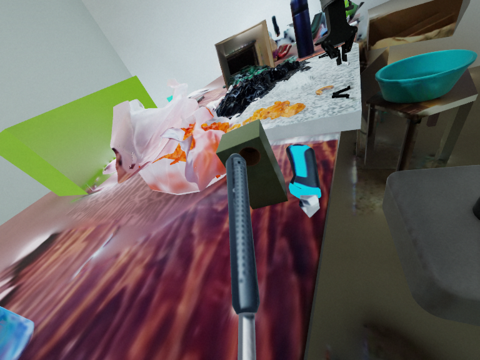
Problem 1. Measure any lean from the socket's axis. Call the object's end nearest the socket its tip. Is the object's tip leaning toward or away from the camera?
It's leaning toward the camera.
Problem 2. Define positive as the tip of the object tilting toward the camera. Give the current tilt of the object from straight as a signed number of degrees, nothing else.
5
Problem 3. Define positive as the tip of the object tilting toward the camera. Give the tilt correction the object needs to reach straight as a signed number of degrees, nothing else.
-5
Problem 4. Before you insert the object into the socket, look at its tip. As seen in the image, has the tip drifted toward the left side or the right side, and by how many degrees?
The left side, 8 degrees
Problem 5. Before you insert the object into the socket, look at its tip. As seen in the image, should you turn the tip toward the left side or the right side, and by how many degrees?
The right side, 8 degrees
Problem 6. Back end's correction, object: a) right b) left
b
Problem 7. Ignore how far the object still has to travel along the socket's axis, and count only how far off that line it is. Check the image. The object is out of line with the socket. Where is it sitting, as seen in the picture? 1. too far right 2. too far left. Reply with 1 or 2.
2
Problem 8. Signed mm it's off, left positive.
16 mm
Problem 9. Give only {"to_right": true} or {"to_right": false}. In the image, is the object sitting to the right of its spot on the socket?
{"to_right": false}
